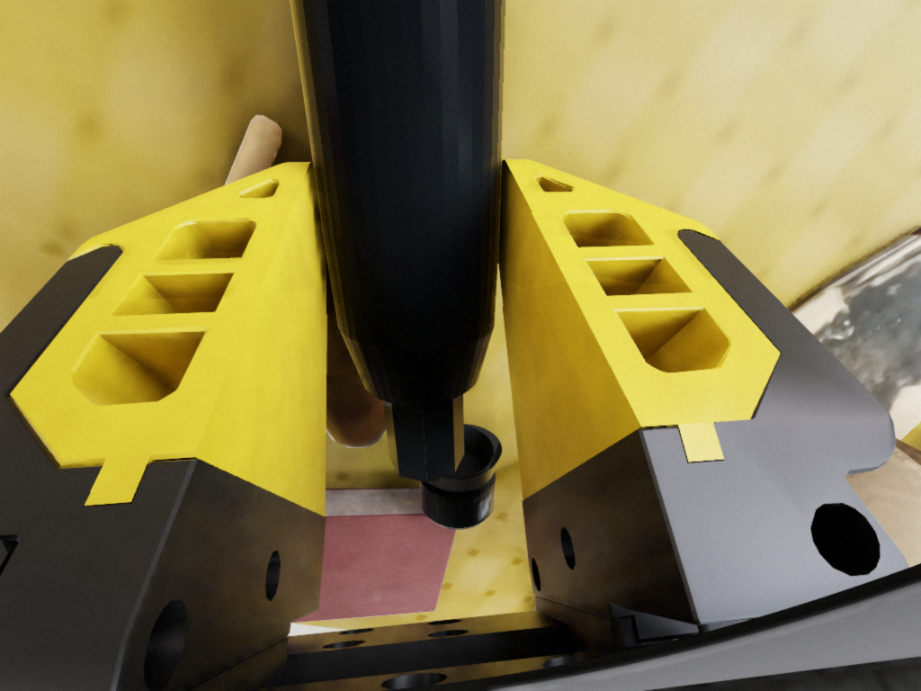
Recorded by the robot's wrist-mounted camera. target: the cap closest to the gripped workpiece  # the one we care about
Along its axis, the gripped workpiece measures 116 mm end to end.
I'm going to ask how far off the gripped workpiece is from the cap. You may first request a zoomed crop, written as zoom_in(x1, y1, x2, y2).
zoom_in(110, 160, 610, 660)
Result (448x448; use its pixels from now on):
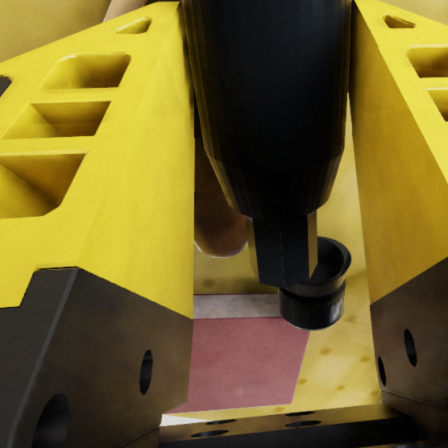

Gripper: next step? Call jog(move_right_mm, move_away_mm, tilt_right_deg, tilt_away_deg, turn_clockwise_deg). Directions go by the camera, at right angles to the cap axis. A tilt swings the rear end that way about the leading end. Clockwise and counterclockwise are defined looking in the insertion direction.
jog(8.8, 17.7, 1, -4, 0)

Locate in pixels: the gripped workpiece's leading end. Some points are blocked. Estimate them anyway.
[284, 265]

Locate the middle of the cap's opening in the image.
[312, 259]

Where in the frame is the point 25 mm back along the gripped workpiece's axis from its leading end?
[280, 188]

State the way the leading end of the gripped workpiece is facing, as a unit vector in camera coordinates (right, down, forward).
[0.01, 0.89, 0.45]

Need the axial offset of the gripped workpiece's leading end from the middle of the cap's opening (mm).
14.9

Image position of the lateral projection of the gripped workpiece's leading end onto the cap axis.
[313, 225]

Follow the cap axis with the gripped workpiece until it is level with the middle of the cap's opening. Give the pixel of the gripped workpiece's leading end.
[285, 301]

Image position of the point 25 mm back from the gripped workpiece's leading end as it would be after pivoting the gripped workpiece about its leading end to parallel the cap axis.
[282, 192]
